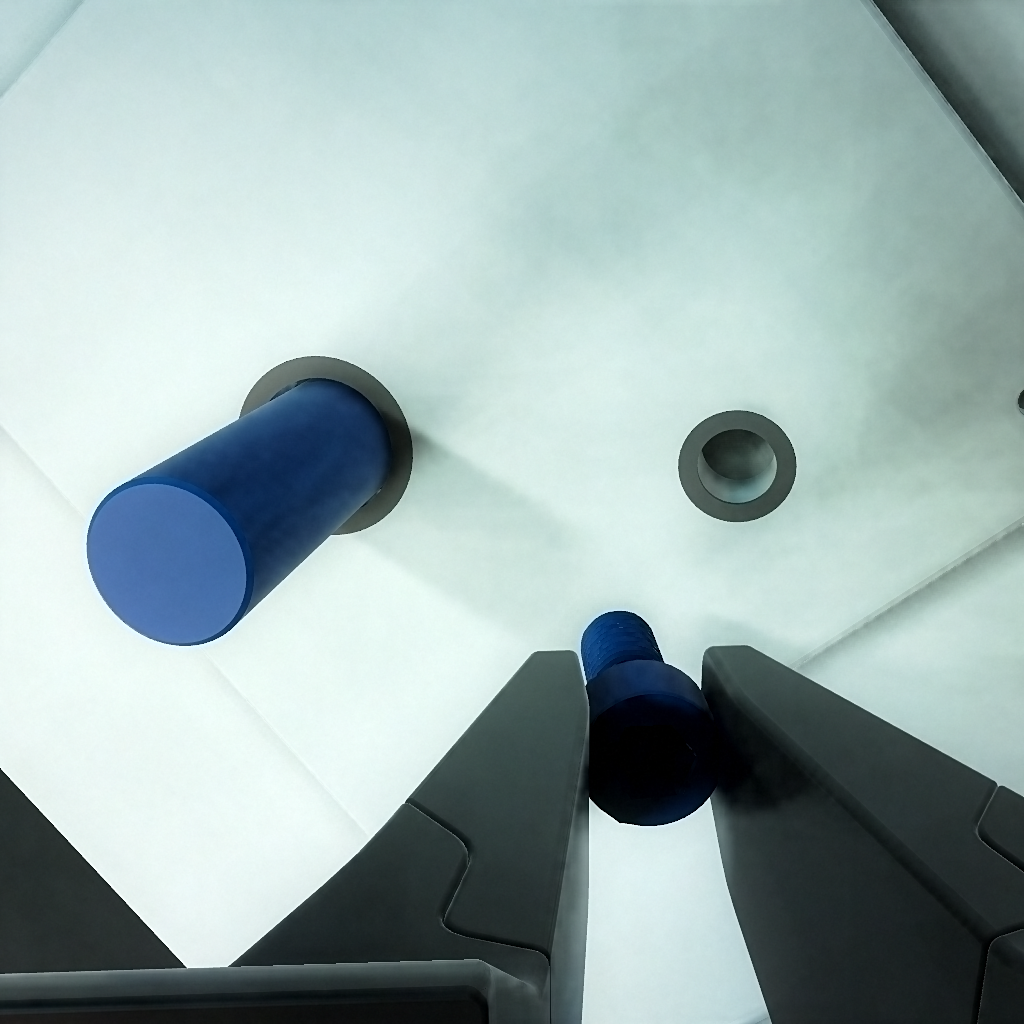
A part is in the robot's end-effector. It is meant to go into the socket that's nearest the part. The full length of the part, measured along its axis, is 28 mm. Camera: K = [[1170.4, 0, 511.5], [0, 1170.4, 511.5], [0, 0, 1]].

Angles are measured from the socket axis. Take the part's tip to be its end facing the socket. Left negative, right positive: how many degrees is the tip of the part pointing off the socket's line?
-12°
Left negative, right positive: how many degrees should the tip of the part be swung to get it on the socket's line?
12°
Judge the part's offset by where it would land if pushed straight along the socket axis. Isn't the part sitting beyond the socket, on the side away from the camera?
Yes
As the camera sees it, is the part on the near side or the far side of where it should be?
the far side
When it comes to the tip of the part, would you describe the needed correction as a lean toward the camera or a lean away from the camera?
Toward
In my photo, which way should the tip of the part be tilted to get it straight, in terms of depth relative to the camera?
Toward the camera
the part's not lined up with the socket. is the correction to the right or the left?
to the right
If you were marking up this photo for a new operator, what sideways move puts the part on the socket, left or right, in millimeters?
Right, 9.0 mm
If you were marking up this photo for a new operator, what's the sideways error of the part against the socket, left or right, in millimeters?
Left, 9.0 mm
